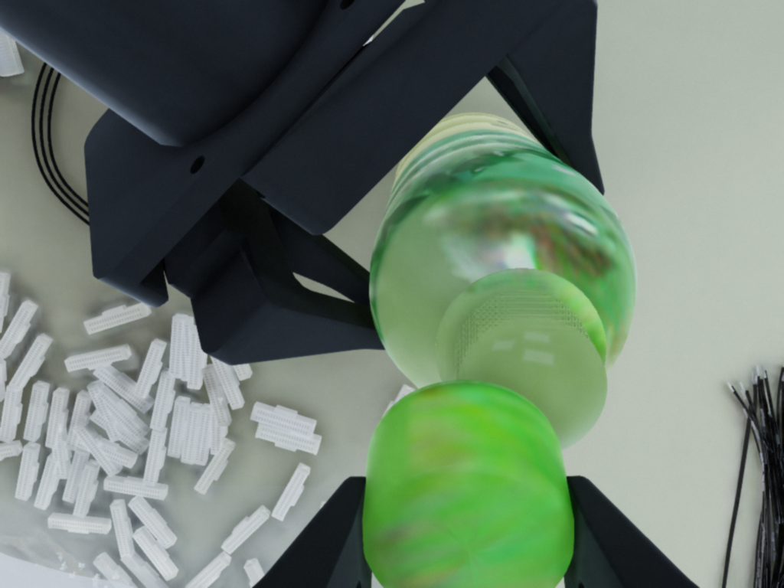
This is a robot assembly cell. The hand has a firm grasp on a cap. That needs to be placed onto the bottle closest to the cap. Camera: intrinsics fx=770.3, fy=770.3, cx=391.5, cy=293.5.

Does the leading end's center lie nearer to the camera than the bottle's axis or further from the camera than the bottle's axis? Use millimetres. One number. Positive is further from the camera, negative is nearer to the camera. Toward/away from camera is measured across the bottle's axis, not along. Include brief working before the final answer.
Leading end at (463, 457), bottle at (531, 389)
Gap along the axis ≈ 7.2 mm
Pushed straight on, it lands at (462, 437)
Its miss has a component of 36.9 px further from the camera
Scale that way ≈ 5.6 px/mm
Offset = 36.9 / 5.6 = 6.6 mm
Final answer: +6.6

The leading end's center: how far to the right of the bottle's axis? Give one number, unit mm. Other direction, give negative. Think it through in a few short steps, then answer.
Leading end at (463, 457), bottle at (531, 389)
Gap along the axis ≈ 7.2 mm
Pushed straight on, it lands at (462, 437)
Its miss has a component of 76.4 px to the left
Scale that way ≈ 6.14 px/mm
Offset = 76.4 / 6.14 = 12.4 mm
Final answer: -12.4

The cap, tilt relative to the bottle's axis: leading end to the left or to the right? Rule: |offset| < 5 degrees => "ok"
ok

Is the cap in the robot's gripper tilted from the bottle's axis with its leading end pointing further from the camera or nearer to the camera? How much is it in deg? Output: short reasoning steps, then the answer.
If it were straight, the cap would be seen about 28° from end-on
It's seen about 40° from end-on
Its rear end leans 40 - 28 = 12° further from the camera, so its leading end points nearer to the camera
Final answer: 12 degrees nearer
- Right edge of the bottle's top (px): (608, 378)
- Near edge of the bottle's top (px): (521, 318)
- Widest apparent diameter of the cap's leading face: 192 px
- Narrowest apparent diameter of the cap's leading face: 150 px
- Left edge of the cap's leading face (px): (370, 468)
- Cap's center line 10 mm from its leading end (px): (465, 502)
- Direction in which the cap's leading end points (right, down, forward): [0.05, -0.46, 0.88]
